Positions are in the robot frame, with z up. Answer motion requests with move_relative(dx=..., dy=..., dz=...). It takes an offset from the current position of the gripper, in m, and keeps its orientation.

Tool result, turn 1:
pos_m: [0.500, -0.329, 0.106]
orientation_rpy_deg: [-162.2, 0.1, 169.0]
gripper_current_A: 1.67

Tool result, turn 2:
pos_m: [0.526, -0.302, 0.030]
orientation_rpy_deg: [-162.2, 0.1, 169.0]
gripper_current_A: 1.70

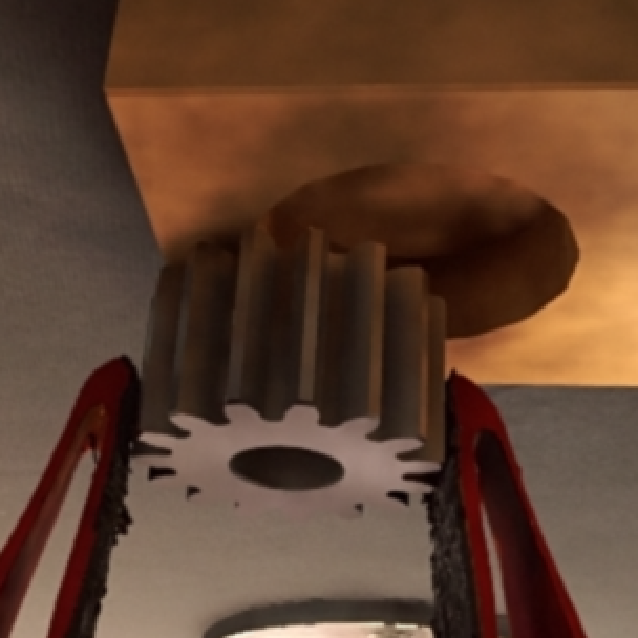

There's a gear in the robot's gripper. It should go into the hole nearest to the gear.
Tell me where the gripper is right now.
[0.526, -0.302, 0.030]
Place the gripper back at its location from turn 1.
move_relative(dx=-0.026, dy=-0.027, dz=0.076)
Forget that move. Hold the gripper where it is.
move_relative(dx=0.000, dy=0.000, dz=0.000)
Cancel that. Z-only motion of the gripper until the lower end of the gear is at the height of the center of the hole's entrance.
move_relative(dx=0.000, dy=0.000, dz=-0.001)
